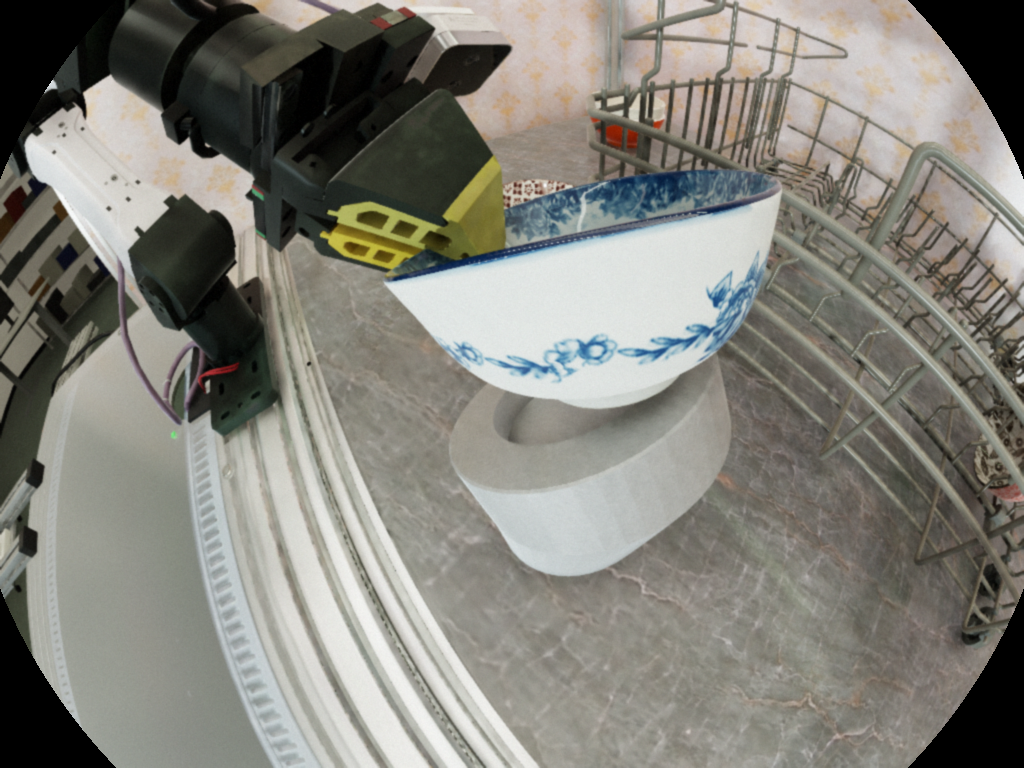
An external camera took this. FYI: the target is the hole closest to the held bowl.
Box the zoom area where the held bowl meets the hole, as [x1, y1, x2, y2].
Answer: [454, 80, 1024, 650]
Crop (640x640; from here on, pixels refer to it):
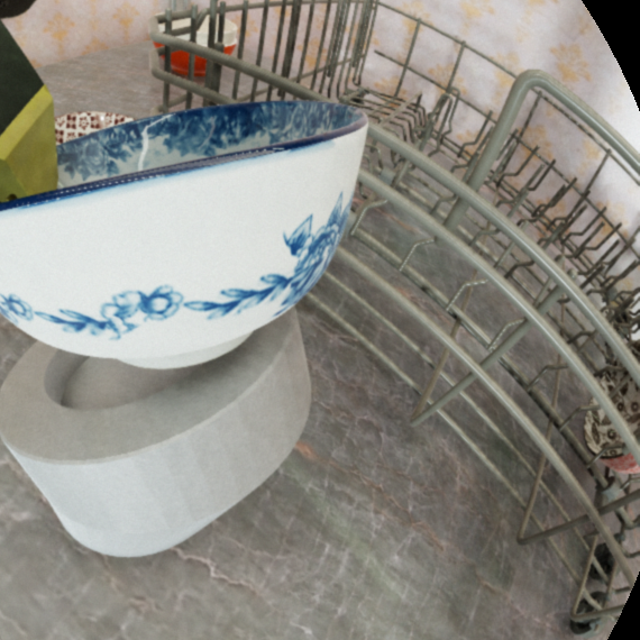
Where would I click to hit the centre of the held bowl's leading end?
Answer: [180, 320]
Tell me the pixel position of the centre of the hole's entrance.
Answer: [133, 340]
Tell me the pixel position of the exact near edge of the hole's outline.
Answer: [150, 395]
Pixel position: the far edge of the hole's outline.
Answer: [122, 303]
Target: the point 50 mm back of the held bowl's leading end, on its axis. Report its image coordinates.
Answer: [140, 158]
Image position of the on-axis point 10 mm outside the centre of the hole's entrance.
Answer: [122, 315]
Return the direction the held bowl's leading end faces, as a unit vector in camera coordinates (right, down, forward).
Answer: [0.31, 0.82, 0.48]
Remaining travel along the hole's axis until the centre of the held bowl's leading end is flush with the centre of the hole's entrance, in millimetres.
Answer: 6.4 mm
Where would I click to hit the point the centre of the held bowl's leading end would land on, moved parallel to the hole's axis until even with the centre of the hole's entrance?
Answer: [187, 337]
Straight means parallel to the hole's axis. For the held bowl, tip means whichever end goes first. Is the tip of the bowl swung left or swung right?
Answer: It's swung left.
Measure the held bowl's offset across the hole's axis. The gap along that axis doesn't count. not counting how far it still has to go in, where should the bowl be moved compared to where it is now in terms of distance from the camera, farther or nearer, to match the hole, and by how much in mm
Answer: farther, 13.4 mm
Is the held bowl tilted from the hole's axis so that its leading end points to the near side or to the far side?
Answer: far side
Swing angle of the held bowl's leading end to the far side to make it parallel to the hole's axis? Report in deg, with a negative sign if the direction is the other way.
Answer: -4
